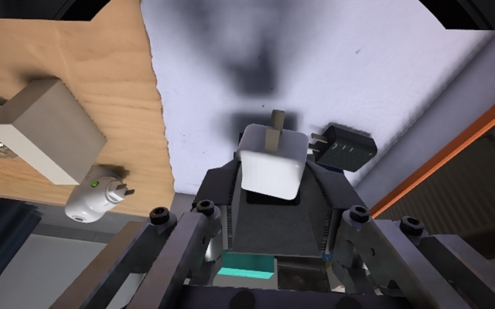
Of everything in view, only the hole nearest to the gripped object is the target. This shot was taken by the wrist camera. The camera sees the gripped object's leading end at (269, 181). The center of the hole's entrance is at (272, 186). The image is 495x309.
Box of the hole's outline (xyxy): [245, 169, 300, 206]
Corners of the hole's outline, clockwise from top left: (246, 169), (299, 170), (300, 206), (245, 203)
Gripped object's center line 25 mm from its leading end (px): (272, 156)
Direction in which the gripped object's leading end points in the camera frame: [0.02, 0.63, 0.78]
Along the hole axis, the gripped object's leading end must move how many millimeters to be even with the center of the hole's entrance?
Can't tell exactly from nearly end-on: probably 5 to 22 mm. A look from the side would help.
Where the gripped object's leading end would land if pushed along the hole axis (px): (268, 185)
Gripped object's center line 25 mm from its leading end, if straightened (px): (272, 168)
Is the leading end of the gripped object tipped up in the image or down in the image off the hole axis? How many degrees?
17° down
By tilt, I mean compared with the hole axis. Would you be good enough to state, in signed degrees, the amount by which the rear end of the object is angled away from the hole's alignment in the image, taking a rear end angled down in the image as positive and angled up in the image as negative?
-17°
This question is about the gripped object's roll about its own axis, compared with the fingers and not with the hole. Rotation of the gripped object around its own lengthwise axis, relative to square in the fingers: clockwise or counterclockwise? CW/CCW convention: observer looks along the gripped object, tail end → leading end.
Clockwise
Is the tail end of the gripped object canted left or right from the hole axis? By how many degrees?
1° right
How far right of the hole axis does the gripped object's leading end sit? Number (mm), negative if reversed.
-2.9
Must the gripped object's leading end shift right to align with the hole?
Yes
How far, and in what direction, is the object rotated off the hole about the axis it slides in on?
13 degrees clockwise
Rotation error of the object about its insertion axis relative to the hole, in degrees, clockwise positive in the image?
+13
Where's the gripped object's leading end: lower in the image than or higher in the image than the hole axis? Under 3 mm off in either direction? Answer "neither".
neither
